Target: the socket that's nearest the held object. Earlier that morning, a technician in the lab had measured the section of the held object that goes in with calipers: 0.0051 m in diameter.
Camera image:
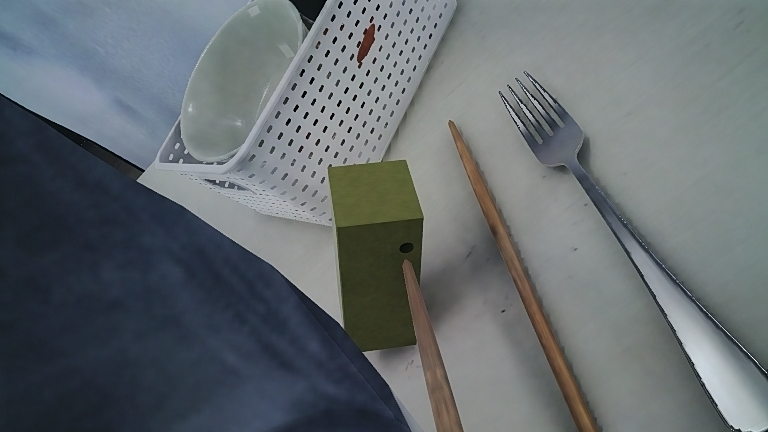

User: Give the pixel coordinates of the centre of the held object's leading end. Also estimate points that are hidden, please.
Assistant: (405, 260)
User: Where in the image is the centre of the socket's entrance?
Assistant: (406, 247)
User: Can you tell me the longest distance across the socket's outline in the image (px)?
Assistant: 15
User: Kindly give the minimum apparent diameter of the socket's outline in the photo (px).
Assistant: 10
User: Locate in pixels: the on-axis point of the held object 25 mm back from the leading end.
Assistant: (416, 299)
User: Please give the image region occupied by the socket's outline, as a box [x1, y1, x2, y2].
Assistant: [399, 242, 413, 253]
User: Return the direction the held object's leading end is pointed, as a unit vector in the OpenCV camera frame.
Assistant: [-0.11, -0.50, 0.86]
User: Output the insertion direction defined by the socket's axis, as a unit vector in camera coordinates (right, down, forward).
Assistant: [-0.16, -0.66, 0.73]
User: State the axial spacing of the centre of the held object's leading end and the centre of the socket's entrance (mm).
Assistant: 8.4
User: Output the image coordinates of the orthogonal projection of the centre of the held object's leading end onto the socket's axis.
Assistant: (410, 262)
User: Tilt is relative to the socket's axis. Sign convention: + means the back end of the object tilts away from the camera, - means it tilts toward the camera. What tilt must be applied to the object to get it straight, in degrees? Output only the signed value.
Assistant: +12
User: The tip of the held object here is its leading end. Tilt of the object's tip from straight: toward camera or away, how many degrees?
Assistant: Away, 12°
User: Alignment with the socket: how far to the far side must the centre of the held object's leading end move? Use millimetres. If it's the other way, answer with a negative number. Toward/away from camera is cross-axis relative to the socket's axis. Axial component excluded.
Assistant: 1.8
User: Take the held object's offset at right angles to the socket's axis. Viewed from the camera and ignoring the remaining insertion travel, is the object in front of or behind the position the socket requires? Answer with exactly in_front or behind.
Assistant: in_front
